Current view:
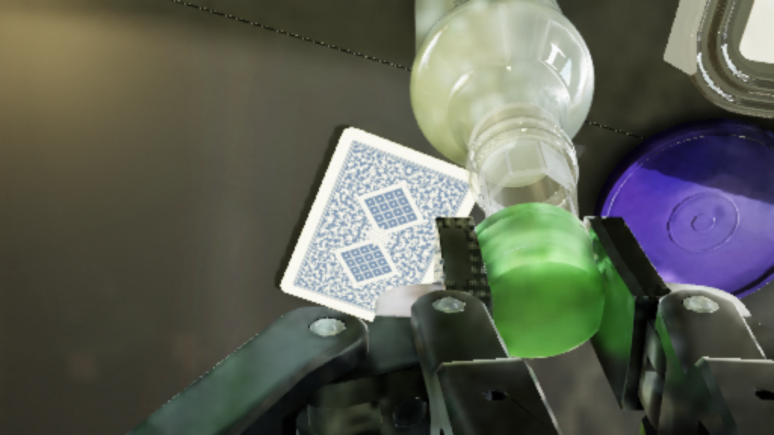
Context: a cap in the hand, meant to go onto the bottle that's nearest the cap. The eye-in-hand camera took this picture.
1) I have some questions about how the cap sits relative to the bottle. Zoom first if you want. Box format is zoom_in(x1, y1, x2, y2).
zoom_in(400, 140, 630, 370)
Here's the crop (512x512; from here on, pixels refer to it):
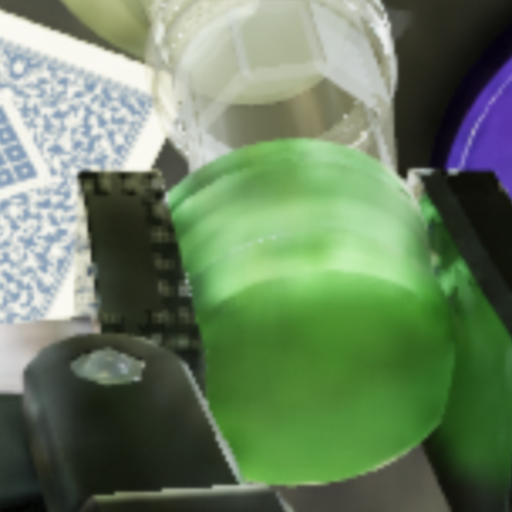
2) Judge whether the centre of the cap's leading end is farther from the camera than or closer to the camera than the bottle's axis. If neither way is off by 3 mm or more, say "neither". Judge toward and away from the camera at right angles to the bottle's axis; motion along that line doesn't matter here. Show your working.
Leading end at (281, 248), bottle at (291, 155)
Gap along the axis ≈ 9.4 mm
Pushed straight on, it lands at (269, 194)
Its miss has a component of 33.8 px farther from the camera
Scale that way ≈ 9.19 px/mm
Offset = 33.8 / 9.19 = 3.7 mm
=> farther
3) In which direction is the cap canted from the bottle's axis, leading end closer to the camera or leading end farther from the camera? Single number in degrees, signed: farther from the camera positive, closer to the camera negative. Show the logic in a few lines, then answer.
Leading end at (281, 248)
10 mm back along its center line: (297, 324)
If it were straight, that would be at (295, 312)
The difference has a component of 13.3 px farther from the camera
At about 9.65 px/mm, that's 13.3 / 9.65 = 1.4 mm
Its back end leans asin(1.4 / 10) = 8° that way, so its leading end points closer to the camera
=> -8
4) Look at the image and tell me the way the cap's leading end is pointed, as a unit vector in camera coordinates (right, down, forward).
[0.00, -0.61, 0.79]
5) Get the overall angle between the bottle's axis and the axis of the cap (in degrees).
8°
